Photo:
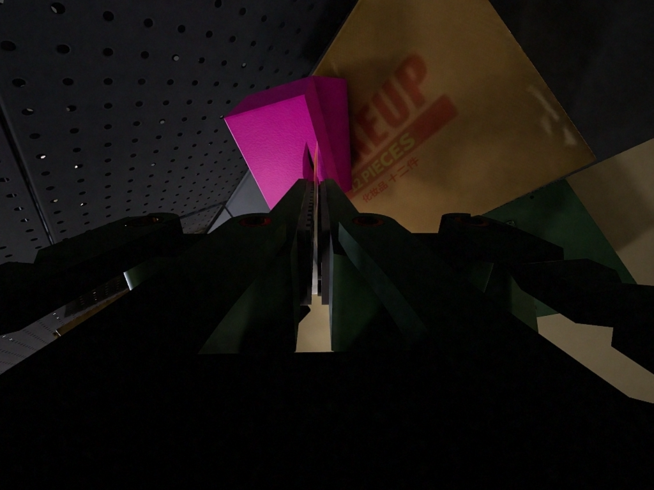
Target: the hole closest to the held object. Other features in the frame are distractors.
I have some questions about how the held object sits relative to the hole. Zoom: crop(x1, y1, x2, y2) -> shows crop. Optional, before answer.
crop(240, 90, 390, 240)
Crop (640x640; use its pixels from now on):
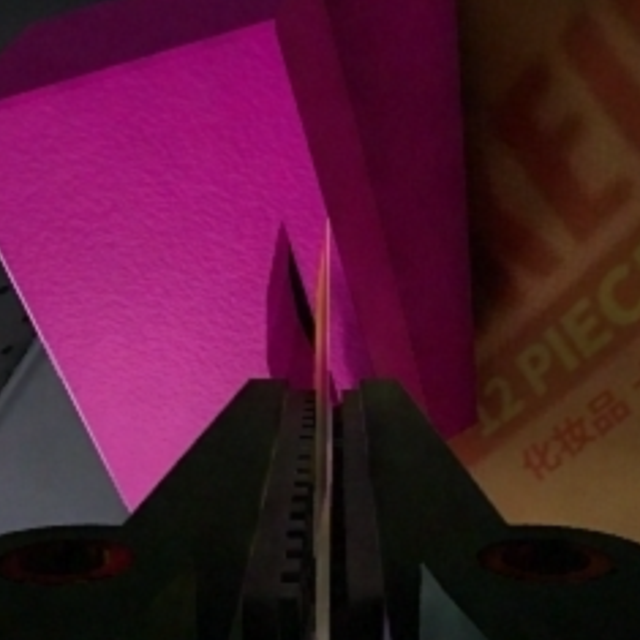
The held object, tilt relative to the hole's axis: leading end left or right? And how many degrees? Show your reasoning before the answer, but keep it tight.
Leading end at (354, 391)
10 mm back along its center line: (356, 435)
If it were straight, that would be at (351, 429)
The difference has a component of 5.8 px right
At about 7.41 px/mm, that's 5.8 / 7.41 = 0.8 mm
Its back end leans asin(0.8 / 10) = 5° that way, so its leading end points left
Answer: left, 5°
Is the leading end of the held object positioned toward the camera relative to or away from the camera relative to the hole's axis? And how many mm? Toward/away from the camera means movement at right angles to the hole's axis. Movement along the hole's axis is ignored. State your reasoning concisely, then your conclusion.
Leading end at (354, 391), hole at (308, 406)
Gap along the axis ≈ 4.9 mm
Pushed straight in, it lands at (356, 374)
Its miss has a component of 38.7 px toward the camera
Scale that way ≈ 6.08 px/mm
Offset = 38.7 / 6.08 = 6.4 mm
Answer: toward, 6.4 mm
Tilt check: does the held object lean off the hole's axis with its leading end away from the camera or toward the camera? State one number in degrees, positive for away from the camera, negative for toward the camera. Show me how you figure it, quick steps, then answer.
Leading end at (354, 391)
10 mm back along its center line: (356, 435)
If it were straight, that would be at (351, 429)
The difference has a component of 5.5 px away from the camera
At about 6.42 px/mm, that's 5.5 / 6.42 = 0.9 mm
Its back end leans asin(0.9 / 10) = 5° that way, so its leading end points toward the camera
Answer: -5
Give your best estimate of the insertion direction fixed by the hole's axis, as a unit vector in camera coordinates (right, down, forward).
[0.04, -0.70, 0.72]
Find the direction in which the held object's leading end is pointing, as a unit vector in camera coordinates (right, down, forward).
[-0.02, -0.76, 0.65]
